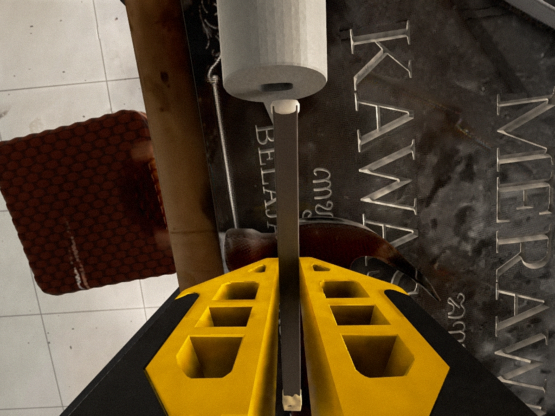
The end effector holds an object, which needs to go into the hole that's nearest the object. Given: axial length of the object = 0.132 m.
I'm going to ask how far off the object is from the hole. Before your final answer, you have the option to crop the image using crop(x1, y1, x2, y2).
crop(200, 50, 350, 200)
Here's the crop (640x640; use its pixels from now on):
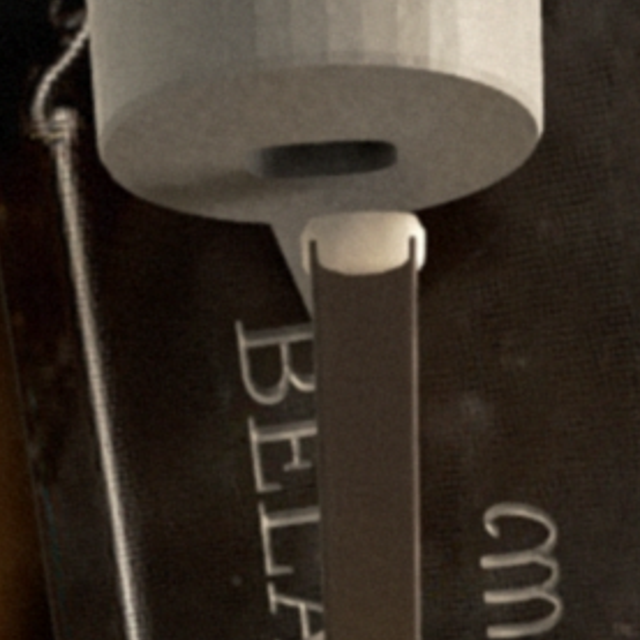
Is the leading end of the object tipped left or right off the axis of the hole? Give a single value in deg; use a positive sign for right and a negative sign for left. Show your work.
Leading end at (362, 215)
30 mm back along its center line: (371, 602)
If it were straight, that would be at (379, 606)
The difference has a component of 7.2 px left
At about 12.2 px/mm, that's 7.2 / 12.2 = 0.6 mm
Its back end leans asin(0.6 / 30) = 1° that way, so its leading end points right
=> 1
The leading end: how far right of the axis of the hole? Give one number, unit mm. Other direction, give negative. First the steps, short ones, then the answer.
Leading end at (362, 215), hole at (321, 160)
Gap along the axis ≈ 3.6 mm
Pushed straight in, it lands at (359, 165)
Its miss has a component of 38.5 px right
Scale that way ≈ 13.3 px/mm
Offset = 38.5 / 13.3 = 2.9 mm
=> 2.9
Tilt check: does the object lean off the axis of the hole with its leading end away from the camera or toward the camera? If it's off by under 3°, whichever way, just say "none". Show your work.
If it were straight, the object would be seen about 74° from end-on
It's seen about 80° from end-on
Its back end leans 80 - 74 = 6° away from the camera, so its leading end points toward the camera
=> Toward
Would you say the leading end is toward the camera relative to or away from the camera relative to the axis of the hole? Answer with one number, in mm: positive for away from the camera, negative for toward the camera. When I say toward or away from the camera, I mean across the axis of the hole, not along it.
1.6
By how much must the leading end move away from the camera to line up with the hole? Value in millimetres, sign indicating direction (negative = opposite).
-1.6
